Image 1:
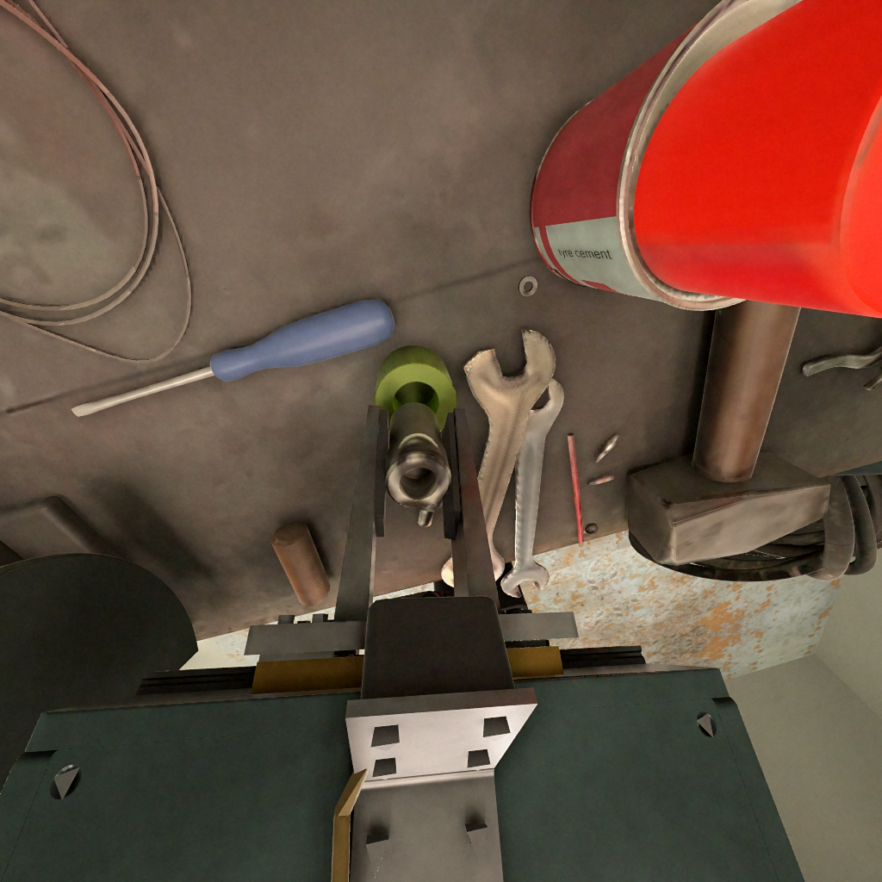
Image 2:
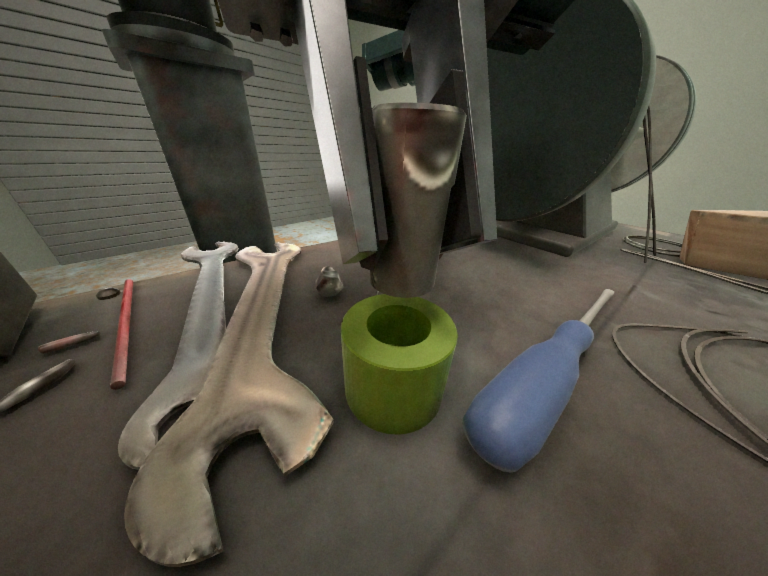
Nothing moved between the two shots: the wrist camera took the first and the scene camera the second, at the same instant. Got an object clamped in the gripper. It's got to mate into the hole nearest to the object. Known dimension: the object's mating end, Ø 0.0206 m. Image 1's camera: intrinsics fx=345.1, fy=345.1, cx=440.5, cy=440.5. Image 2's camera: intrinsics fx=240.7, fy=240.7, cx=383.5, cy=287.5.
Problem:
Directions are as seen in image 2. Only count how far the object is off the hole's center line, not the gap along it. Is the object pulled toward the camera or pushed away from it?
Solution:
pushed
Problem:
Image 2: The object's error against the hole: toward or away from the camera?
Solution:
Away
